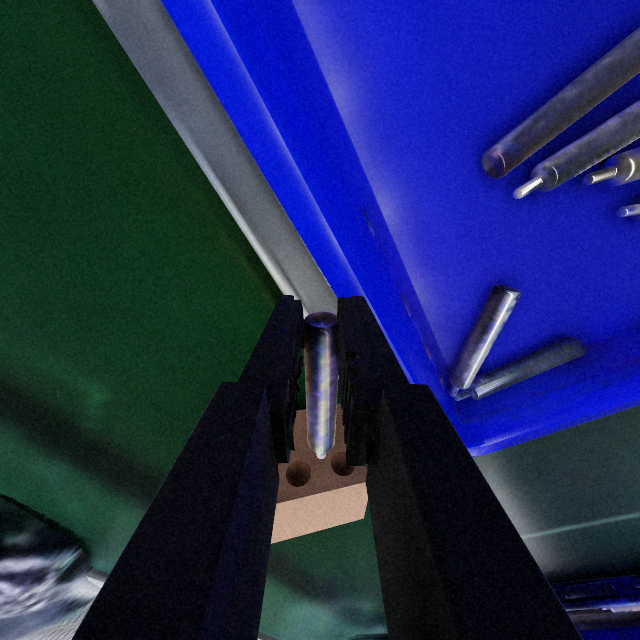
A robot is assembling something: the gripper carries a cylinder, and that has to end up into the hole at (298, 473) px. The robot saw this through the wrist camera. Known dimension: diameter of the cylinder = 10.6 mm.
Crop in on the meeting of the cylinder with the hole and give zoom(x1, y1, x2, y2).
zoom(190, 330, 420, 560)
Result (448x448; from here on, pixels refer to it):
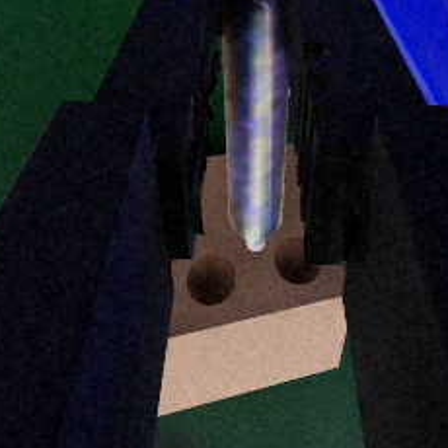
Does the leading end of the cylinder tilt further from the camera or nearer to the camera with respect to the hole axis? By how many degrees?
1° further
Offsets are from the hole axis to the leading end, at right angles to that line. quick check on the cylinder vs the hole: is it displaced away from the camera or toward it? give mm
toward the camera, 10 mm
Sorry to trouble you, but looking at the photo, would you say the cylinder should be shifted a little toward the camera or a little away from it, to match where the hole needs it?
away
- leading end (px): (255, 245)
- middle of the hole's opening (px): (211, 278)
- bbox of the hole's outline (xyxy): [186, 254, 236, 305]
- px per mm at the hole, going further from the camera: 4.0
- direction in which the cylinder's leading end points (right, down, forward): [0.00, 0.87, 0.49]
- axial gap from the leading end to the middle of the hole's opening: 30 mm
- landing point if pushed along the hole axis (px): (253, 319)
